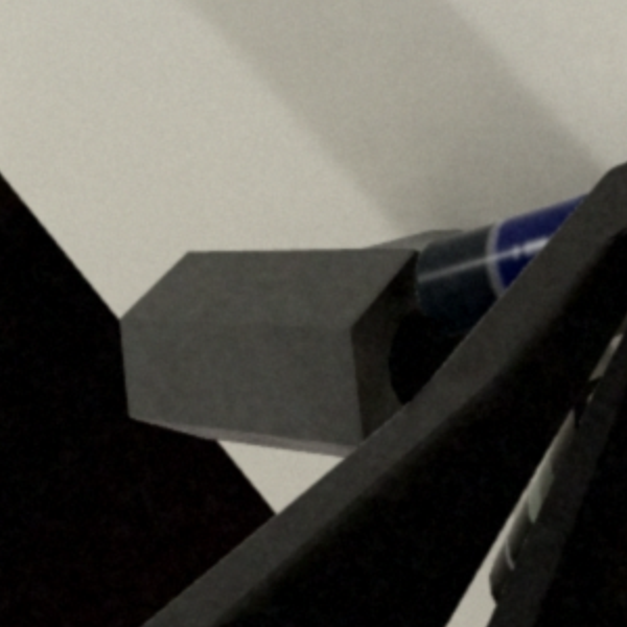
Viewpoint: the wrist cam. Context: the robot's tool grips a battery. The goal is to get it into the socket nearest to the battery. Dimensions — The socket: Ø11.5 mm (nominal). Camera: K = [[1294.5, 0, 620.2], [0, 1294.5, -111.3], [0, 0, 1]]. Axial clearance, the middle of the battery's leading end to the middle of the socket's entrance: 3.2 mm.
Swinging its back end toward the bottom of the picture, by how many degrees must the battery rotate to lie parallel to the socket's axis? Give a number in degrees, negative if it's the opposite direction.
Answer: 14
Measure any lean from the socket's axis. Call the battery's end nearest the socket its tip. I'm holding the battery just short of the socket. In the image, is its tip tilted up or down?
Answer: Down
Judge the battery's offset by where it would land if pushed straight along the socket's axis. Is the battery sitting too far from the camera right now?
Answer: No
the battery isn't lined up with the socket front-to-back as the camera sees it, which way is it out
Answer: forward, toward the camera
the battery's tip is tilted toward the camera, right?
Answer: yes
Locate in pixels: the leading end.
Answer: (436, 289)
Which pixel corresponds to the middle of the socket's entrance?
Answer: (429, 358)
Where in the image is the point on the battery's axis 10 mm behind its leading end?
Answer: (510, 268)
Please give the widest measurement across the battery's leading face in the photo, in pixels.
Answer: 97 px
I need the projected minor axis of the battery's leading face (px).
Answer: 56 px
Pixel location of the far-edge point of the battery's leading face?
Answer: (464, 293)
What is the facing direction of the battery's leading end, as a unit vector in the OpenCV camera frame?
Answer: [-0.85, 0.35, 0.39]
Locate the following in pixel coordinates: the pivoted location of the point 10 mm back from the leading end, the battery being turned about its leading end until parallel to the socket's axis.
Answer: (501, 290)
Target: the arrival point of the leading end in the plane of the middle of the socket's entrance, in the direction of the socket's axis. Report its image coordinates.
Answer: (416, 289)
